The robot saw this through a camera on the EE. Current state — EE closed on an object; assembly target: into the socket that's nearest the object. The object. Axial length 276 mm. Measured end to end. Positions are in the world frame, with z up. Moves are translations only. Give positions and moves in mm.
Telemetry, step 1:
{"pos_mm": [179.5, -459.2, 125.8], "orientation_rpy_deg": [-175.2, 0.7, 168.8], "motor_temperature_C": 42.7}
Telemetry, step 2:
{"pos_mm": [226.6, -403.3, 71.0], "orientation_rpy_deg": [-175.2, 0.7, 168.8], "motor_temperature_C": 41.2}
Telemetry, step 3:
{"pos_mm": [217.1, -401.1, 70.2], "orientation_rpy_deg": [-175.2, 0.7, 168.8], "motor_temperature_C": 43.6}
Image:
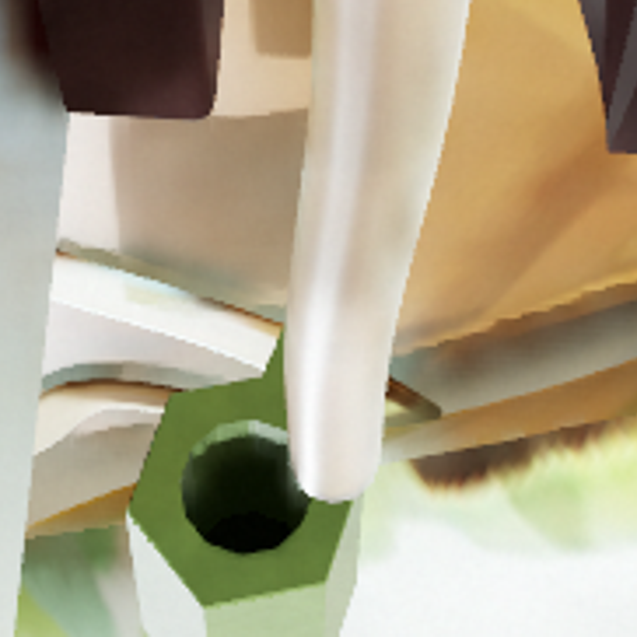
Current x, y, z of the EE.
[217.1, -401.1, 70.2]
